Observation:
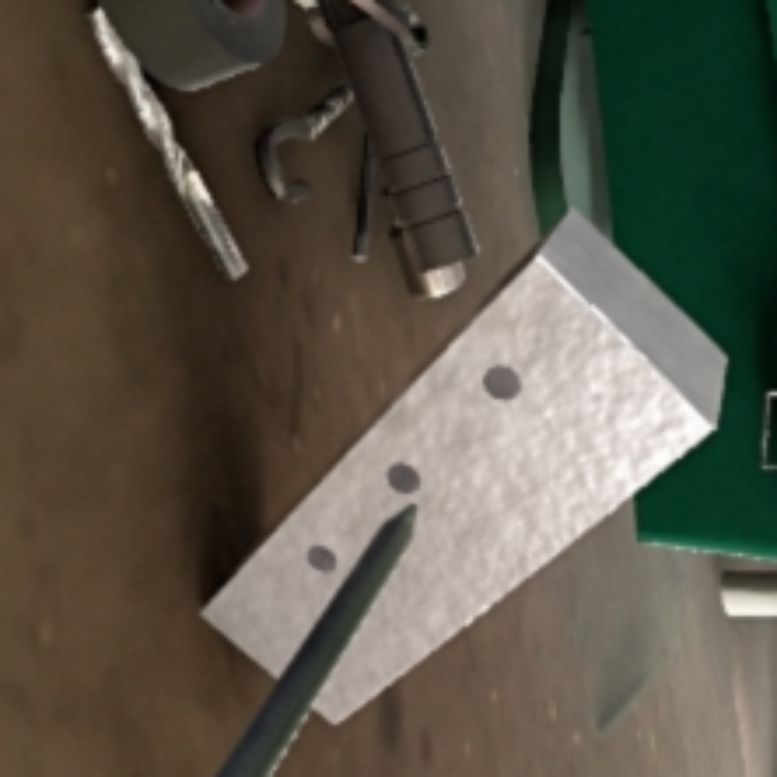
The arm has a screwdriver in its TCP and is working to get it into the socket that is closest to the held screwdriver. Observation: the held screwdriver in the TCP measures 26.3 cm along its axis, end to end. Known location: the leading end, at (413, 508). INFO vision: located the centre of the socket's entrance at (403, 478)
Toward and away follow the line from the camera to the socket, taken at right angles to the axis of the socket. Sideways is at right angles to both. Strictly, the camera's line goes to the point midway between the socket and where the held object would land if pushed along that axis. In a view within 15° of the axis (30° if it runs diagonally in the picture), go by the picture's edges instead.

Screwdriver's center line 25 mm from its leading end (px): (358, 593)
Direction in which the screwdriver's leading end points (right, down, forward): [0.31, -0.54, 0.79]
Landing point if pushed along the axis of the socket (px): (432, 476)
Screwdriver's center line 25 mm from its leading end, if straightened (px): (359, 594)
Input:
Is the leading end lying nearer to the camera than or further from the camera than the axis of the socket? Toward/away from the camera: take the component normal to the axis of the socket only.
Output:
Nearer
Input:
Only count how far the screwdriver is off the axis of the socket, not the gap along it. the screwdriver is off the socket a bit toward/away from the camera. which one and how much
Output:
toward, 3.9 mm
